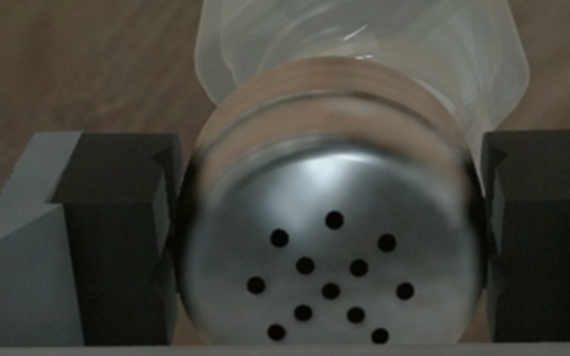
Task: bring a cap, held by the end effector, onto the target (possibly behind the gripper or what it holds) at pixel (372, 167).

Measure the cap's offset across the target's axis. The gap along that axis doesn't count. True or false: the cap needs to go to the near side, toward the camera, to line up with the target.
False

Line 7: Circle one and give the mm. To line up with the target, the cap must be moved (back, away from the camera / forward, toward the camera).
Back, away from the camera, 1 mm

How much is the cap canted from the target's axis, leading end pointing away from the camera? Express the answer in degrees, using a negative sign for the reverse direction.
7

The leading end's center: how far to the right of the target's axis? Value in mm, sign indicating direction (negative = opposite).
-5

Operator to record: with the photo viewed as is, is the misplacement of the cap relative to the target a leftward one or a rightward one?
Leftward

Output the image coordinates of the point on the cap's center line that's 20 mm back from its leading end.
[331, 278]

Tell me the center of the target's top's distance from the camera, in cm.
12.8 cm

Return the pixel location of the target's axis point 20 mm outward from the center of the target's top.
[380, 260]

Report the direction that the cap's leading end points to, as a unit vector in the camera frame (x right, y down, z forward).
[-0.03, -0.37, 0.93]

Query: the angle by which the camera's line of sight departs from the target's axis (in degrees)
29°

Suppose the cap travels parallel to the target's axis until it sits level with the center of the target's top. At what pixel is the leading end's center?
[331, 163]

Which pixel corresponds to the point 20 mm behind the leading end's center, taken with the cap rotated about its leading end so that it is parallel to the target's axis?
[333, 300]

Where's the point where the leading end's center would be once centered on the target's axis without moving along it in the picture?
[375, 199]
